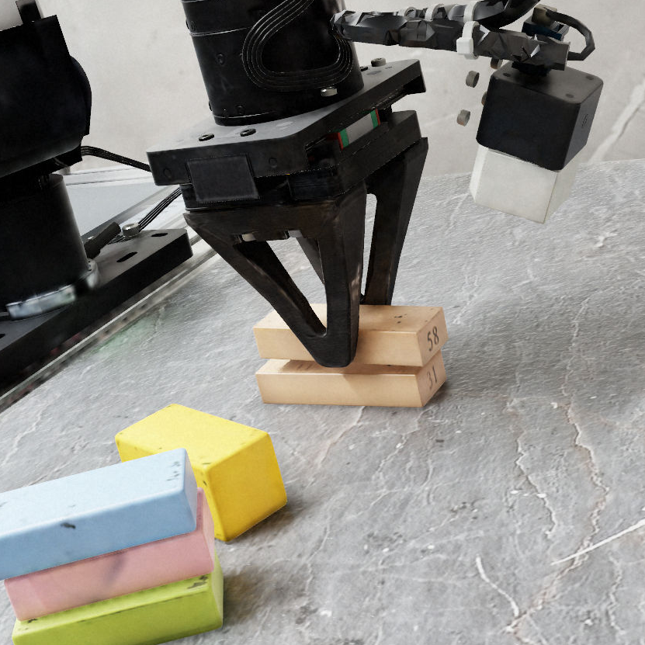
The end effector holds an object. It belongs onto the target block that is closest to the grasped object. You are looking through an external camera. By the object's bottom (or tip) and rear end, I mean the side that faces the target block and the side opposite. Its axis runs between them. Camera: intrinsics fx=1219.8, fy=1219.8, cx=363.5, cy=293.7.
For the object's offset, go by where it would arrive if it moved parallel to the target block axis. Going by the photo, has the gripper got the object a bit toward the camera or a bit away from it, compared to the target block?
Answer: A bit toward the camera, 5.9 mm.
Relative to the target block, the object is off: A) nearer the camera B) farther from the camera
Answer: A
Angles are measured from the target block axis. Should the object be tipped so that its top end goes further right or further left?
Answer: left
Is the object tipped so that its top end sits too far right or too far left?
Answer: right
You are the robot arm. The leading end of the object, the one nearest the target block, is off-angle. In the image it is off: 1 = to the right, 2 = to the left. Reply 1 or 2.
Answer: 2
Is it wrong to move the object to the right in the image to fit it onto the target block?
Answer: Yes
